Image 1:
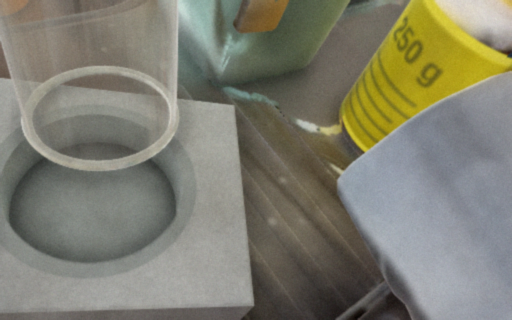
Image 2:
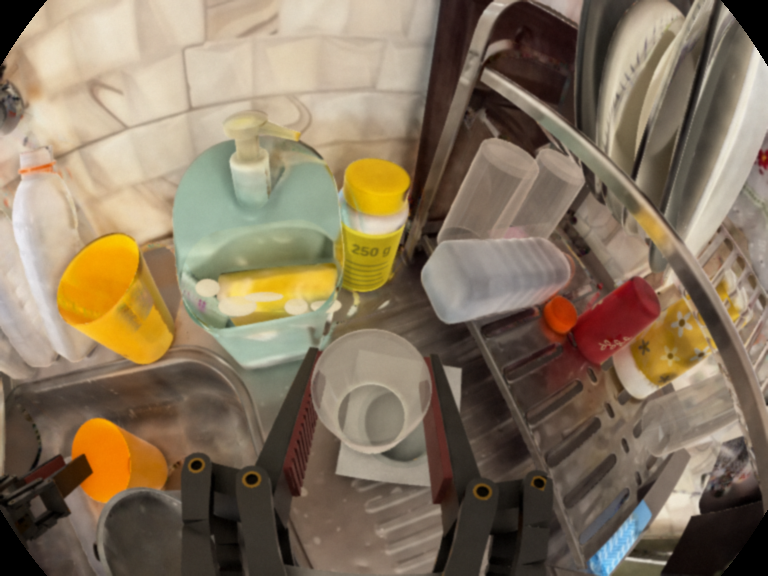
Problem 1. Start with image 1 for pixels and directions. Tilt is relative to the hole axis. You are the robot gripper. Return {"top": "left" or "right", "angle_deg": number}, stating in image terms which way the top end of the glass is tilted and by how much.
{"top": "left", "angle_deg": 5}

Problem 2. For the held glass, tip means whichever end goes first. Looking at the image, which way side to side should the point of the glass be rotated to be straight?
Left

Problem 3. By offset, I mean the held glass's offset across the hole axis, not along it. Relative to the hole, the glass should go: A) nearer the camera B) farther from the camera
A

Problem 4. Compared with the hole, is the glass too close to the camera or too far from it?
Too far

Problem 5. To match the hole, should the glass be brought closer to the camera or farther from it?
Closer

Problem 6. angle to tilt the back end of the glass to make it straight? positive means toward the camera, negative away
+8°

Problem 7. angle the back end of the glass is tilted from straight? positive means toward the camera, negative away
-8°

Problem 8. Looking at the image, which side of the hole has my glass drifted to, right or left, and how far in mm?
Right, 3 mm

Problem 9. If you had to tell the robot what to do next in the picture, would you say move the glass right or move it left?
I'd say move it left.

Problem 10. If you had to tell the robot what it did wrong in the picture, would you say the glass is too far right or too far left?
I'd say it's too far right.
